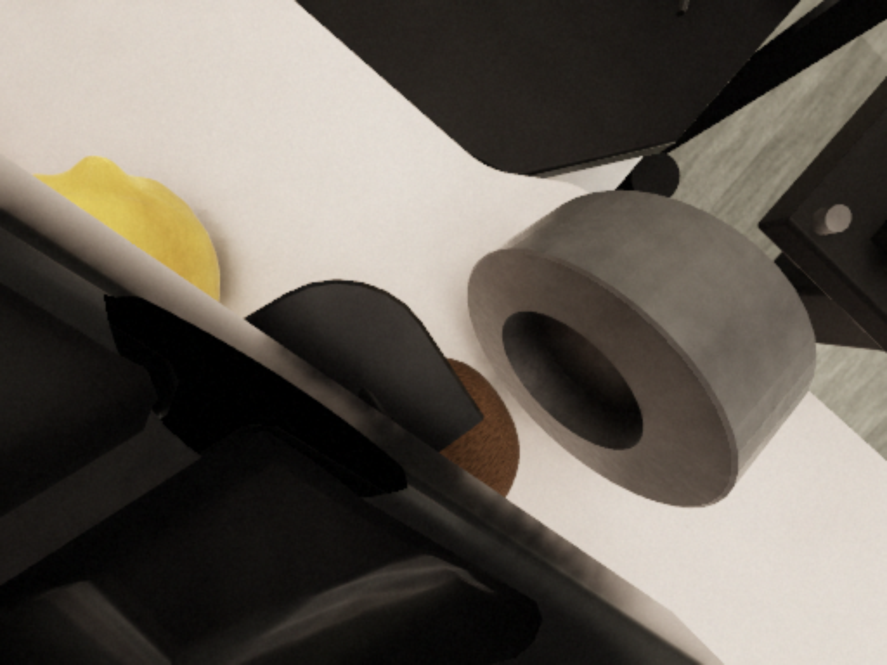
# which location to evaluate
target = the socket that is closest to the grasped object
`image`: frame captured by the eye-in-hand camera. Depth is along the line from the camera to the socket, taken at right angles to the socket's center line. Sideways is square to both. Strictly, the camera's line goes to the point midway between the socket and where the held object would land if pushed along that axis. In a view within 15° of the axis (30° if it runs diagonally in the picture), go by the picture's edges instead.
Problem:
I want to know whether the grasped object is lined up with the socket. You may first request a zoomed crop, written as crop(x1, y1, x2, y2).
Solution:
crop(420, 250, 710, 540)
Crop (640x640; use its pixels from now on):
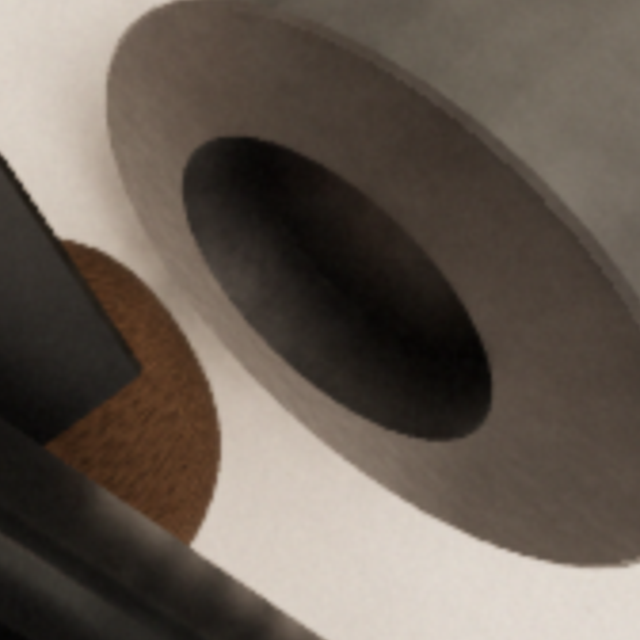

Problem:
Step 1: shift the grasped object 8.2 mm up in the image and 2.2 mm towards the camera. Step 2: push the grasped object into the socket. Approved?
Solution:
Not yet. That move goes the wrong way. Tilt the grasped object's rear end 6.8 degrees down in the image and 5.8 degrees towards the camera, pivoting on its leading end. Shift the grasped object 8.2 mm down in the image and 2.2 mm towards the camera. Then guide it straight in.

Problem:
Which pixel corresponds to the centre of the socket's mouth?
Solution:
(310, 290)

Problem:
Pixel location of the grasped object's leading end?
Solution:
(173, 330)

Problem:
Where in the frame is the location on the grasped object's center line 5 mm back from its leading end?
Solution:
(144, 348)

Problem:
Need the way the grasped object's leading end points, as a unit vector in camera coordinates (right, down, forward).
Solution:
[0.85, -0.51, 0.15]

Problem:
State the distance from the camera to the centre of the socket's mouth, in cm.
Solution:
11.5 cm

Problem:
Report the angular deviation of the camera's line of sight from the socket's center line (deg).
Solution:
63.8 degrees

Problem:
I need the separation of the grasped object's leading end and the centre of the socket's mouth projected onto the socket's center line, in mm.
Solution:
19.0 mm

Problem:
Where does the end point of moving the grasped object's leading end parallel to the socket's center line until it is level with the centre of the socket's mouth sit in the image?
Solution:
(265, 252)

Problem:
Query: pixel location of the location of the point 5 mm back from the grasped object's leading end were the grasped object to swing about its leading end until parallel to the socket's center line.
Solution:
(147, 351)
